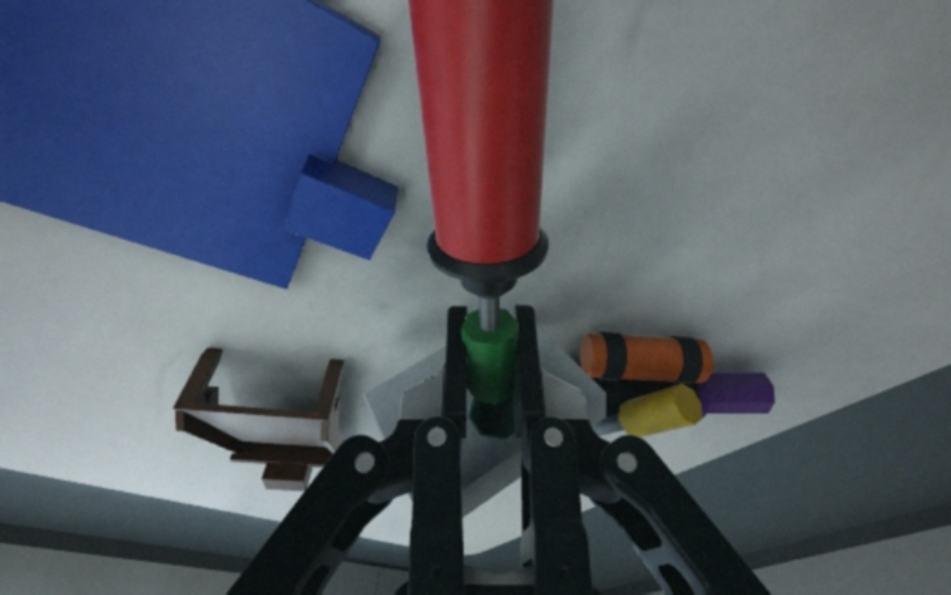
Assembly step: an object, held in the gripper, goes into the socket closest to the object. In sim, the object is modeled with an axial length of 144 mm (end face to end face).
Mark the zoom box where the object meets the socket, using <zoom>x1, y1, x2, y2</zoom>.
<zoom>360, 230, 630, 500</zoom>
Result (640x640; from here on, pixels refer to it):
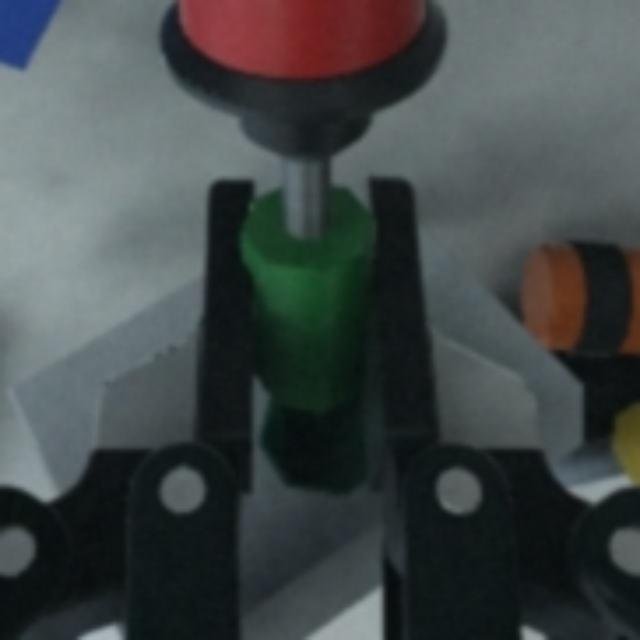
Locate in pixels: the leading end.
x=312, y=365
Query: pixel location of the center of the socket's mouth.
x=330, y=425
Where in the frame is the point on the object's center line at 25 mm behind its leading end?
x=308, y=240
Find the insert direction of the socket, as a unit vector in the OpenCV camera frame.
[0.20, 0.68, 0.70]
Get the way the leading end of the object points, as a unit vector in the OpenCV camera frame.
[0.04, 0.76, 0.64]
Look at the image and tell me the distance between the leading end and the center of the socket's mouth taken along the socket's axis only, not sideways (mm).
16.4
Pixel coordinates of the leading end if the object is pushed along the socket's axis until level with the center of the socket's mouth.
x=330, y=422
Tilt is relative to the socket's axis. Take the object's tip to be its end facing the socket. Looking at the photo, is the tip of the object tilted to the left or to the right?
To the left.
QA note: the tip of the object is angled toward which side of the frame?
Left
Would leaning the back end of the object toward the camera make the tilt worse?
No
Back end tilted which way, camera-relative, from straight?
Away from the camera.
